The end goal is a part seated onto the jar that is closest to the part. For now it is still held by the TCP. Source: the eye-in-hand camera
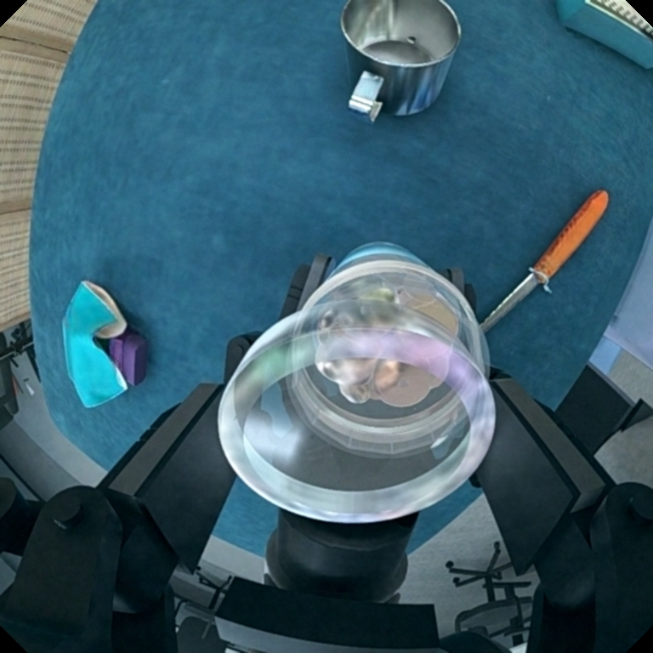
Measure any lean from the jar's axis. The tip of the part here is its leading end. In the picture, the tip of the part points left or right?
left
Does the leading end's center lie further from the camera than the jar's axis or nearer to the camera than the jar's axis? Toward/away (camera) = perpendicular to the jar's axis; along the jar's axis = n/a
further
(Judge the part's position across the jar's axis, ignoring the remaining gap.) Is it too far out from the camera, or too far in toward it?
Too far out from the camera, 3.3 mm.
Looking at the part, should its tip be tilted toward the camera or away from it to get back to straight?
away
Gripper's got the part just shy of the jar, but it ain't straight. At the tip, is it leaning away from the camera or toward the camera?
Toward
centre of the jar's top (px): x=391, y=382
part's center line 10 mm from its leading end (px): x=358, y=453
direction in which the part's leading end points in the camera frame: [0.06, -0.41, 0.91]
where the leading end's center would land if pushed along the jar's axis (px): x=360, y=392
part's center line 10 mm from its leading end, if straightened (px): x=353, y=450
